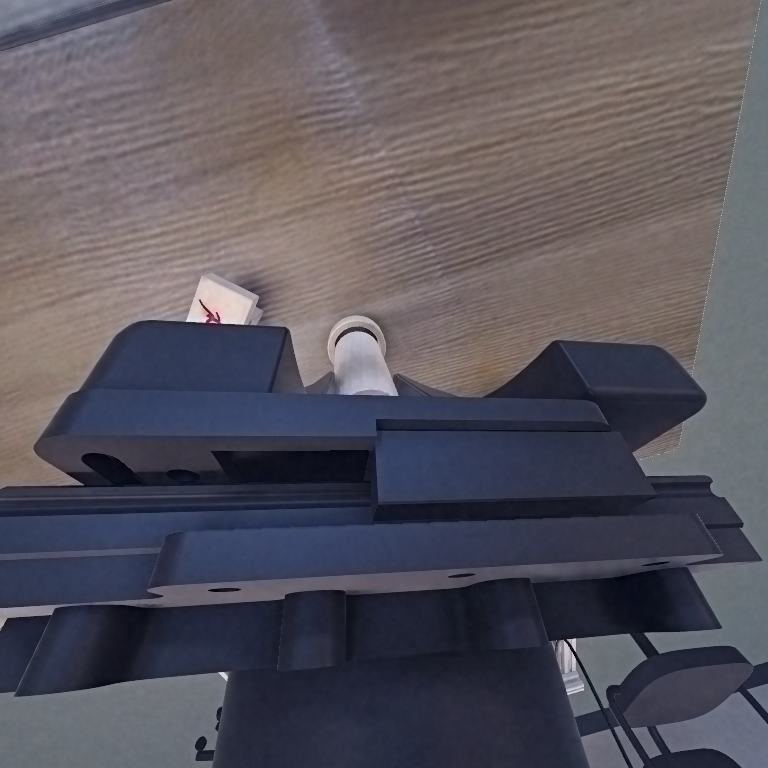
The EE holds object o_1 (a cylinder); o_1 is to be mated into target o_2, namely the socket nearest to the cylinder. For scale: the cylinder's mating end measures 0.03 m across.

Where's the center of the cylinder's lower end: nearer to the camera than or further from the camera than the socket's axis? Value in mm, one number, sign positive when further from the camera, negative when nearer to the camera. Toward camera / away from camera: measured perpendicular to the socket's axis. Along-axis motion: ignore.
-3

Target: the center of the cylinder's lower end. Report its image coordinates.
(357, 353)

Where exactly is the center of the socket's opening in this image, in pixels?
(357, 349)

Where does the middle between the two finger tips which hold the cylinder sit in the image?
(362, 379)

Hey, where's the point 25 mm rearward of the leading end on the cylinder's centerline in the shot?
(359, 366)

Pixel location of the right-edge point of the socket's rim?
(380, 346)

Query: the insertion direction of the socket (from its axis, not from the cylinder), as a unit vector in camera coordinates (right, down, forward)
[-0.12, -0.41, 0.90]

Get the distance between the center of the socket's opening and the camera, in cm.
23.0 cm

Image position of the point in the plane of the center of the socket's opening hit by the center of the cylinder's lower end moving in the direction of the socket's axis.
(356, 345)
